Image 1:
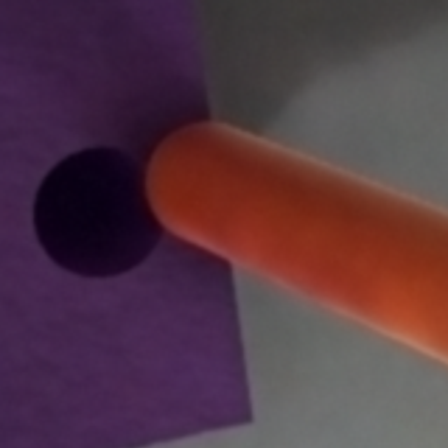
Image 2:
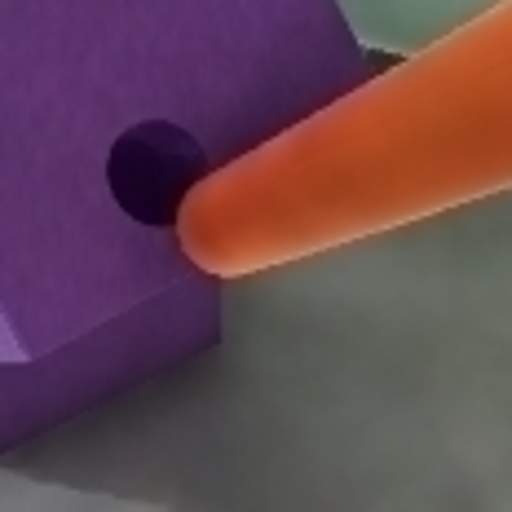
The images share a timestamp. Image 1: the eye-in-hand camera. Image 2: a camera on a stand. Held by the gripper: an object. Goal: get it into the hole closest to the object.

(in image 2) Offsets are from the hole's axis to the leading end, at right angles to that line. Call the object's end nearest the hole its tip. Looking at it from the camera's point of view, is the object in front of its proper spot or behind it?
behind
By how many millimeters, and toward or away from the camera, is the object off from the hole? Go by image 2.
2.0 mm away from the camera.
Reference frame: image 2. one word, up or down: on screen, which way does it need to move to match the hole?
up
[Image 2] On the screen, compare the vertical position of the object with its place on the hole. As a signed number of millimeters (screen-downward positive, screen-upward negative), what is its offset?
+6.0 mm
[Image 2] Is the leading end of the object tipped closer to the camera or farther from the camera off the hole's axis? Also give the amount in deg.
Farther, 0.2 degrees
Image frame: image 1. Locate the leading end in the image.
(204, 181)
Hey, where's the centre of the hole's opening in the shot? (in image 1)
(100, 212)
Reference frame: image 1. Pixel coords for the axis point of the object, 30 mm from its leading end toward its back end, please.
(381, 257)
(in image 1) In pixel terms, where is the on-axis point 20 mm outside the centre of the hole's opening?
(216, 261)
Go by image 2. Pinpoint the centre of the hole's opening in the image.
(159, 173)
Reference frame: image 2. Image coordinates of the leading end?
(224, 226)
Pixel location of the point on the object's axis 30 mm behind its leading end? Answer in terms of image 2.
(421, 137)
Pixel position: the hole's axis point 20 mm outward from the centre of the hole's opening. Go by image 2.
(257, 118)
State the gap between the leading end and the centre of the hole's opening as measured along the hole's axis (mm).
3.2 mm
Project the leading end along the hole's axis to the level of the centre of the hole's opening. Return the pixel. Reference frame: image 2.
(209, 231)
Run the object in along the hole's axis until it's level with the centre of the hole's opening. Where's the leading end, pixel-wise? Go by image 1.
(186, 174)
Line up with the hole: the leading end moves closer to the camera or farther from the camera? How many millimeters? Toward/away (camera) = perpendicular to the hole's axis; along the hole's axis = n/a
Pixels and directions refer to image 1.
Closer, 4.4 mm
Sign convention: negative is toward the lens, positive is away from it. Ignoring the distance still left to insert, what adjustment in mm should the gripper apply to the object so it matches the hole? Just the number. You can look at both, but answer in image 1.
-4.4
